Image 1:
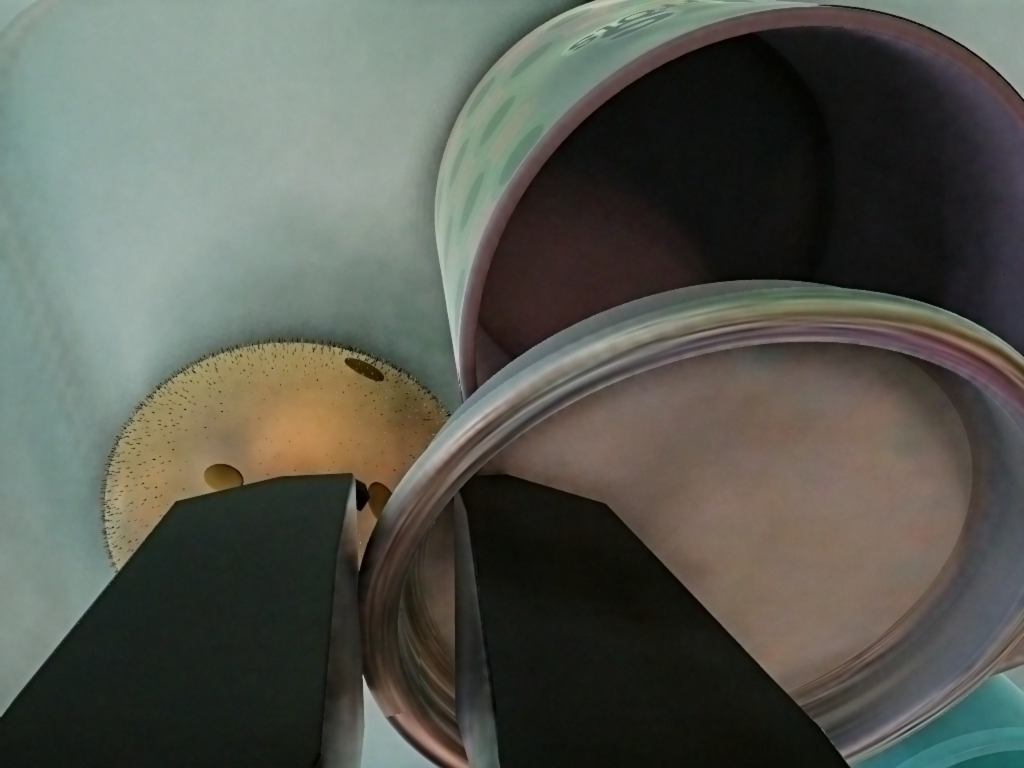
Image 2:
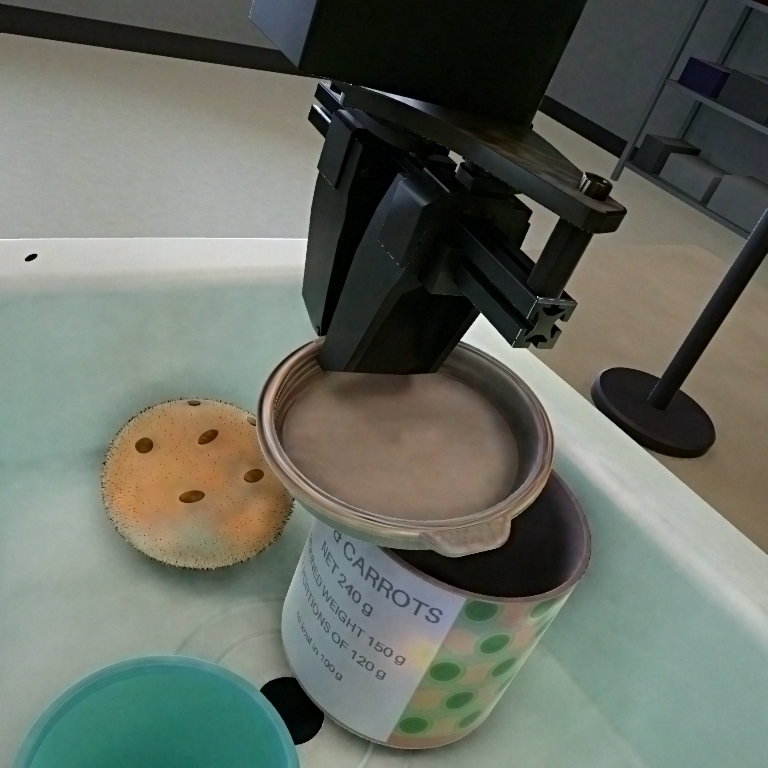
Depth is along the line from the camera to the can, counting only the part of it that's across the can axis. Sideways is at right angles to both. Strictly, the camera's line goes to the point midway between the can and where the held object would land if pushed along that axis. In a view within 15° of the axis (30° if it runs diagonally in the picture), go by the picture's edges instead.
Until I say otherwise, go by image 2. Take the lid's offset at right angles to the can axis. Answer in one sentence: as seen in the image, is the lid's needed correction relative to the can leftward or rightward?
Its needed correction is rightward.
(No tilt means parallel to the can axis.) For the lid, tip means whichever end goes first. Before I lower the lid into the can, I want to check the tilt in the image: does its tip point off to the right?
Yes
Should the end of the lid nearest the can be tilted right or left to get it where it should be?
left
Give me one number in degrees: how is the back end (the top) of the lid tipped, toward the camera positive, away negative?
+9°
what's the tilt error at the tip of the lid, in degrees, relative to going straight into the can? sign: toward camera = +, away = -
-9°
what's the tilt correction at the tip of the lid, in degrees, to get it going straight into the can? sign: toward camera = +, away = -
+9°
